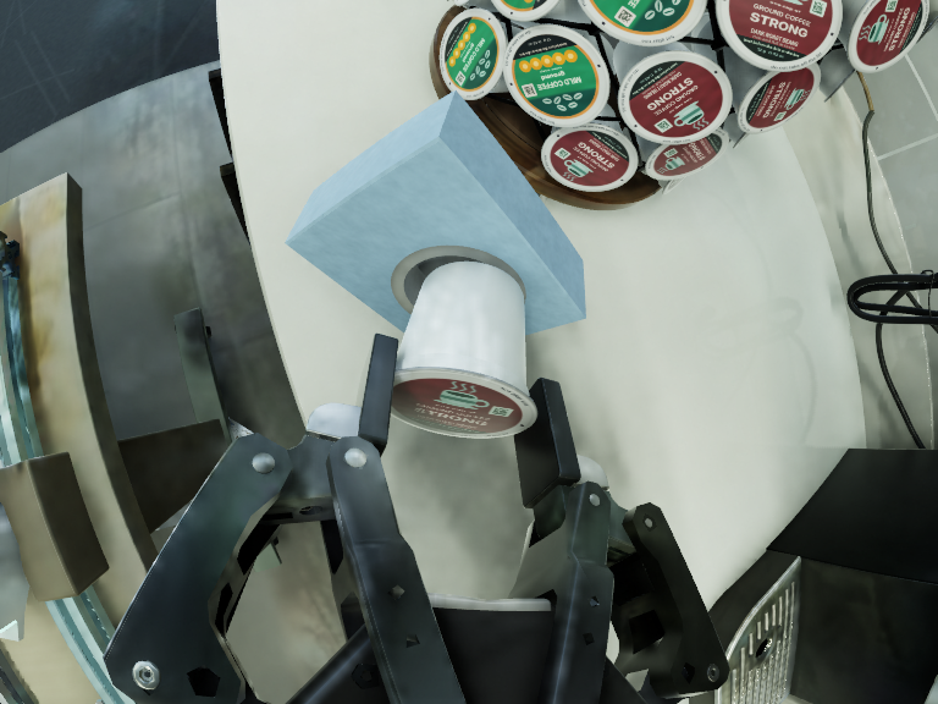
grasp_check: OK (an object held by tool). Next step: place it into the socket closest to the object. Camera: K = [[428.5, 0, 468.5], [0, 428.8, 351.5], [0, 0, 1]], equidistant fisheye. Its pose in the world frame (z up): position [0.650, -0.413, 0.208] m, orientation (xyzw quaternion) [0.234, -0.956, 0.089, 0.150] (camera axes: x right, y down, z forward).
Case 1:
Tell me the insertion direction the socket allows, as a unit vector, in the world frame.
[0.18, -0.92, -0.36]
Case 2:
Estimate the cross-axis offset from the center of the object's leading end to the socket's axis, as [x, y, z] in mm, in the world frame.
[4.1, 2.4, -4.1]
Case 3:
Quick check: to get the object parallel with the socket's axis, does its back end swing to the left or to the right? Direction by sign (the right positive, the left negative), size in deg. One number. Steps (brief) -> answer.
Leading end at (473, 294)
30 mm back along its center line: (460, 368)
If it were straight, that would be at (462, 367)
The difference has a component of 1.6 px to the left
At about 3.15 px/mm, that's 1.6 / 3.15 = 0.5 mm
Its back end leans asin(0.5 / 30) = 1° that way, so its leading end points to the right
Final answer: 1
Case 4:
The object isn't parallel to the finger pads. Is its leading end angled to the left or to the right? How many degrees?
3 degrees right
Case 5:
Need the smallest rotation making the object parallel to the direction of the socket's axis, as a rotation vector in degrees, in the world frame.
[1, 0, 1]
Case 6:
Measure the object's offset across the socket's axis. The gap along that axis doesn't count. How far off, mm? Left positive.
-5.5 mm
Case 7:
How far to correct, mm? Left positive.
5.5 mm
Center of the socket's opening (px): (457, 293)
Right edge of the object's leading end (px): (523, 303)
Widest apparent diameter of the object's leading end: 101 px
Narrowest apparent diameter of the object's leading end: 62 px
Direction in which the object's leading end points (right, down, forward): [0.14, -0.85, 0.50]
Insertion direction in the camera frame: [0.12, -0.85, 0.51]
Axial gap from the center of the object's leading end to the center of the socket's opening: 1.2 mm
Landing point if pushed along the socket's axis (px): (473, 291)
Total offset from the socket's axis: 6.2 mm
